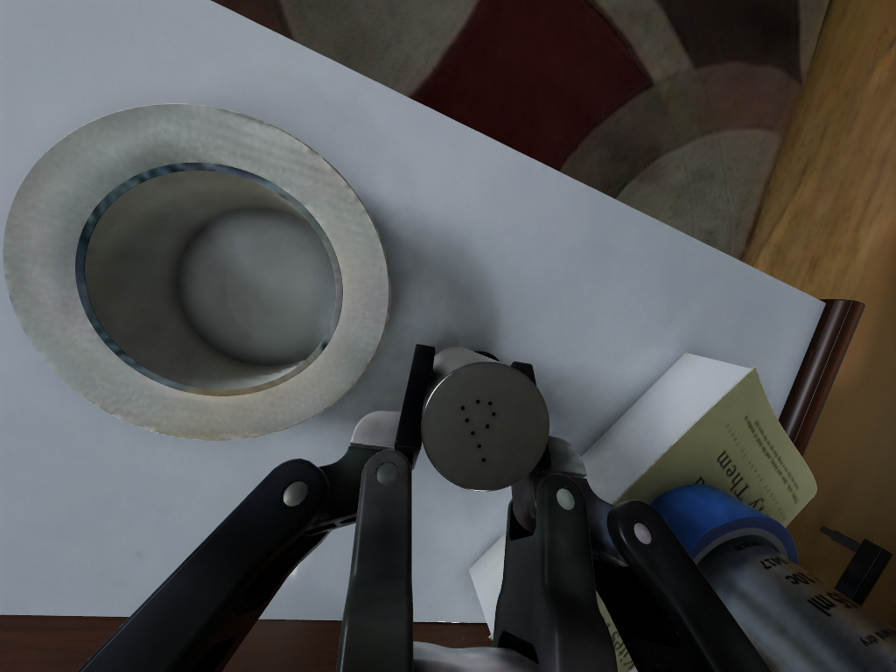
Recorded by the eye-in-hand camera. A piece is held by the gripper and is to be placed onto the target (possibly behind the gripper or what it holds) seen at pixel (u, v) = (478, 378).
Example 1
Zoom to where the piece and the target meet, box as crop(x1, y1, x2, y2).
crop(340, 300, 610, 570)
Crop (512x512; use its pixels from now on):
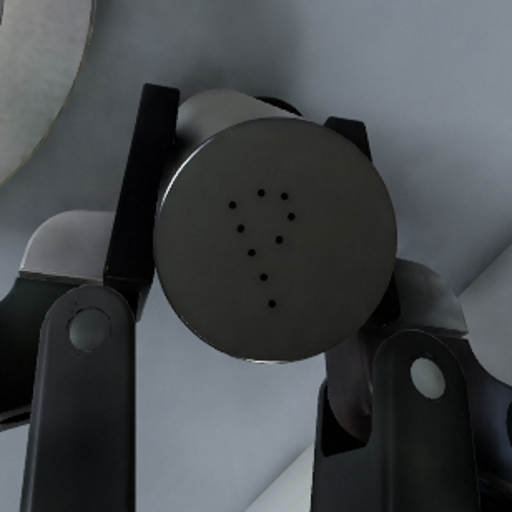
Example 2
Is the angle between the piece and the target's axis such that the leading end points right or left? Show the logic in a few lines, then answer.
Leading end at [220, 144]
50 mm back along its center line: [246, 187]
If it were straight, that would be at [281, 219]
The difference has a component of 35.0 px left
At about 5.22 px/mm, that's 35.0 / 5.22 = 6.7 mm
Its rear end leans asin(6.7 / 50) = 8° that way, so its leading end points right
Answer: Right
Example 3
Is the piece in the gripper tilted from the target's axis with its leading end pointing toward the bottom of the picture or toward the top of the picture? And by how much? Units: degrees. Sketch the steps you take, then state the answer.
Leading end at [220, 144]
50 mm back along its center line: [246, 187]
If it were straight, that would be at [281, 219]
The difference has a component of 32.6 px toward the top of the picture
At about 5.19 px/mm, that's 32.6 / 5.19 = 6.3 mm
Its rear end leans asin(6.3 / 50) = 7° that way, so its leading end points toward the bottom of the picture
Answer: 7° down
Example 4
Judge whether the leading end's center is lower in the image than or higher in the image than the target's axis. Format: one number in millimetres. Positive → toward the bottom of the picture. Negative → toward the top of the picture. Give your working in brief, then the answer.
Leading end at [220, 144], target at [262, 149]
Gap along the axis ≈ 8.4 mm
Pushed straight on, it lands at [214, 136]
Its miss has a component of 15.9 px toward the top of the picture
Scale that way ≈ 3.2 px/mm
Offset = 15.9 / 3.2 = 5.0 mm
Answer: -5.0
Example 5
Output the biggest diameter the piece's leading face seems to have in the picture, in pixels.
112
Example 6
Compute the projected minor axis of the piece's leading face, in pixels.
110
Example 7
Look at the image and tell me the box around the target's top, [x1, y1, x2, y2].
[210, 97, 312, 200]
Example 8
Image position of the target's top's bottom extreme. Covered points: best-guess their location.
[261, 201]
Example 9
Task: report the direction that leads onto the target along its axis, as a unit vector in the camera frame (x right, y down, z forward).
[-0.20, -0.13, 0.97]
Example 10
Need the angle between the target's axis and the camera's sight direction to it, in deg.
25
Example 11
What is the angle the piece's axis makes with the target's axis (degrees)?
11
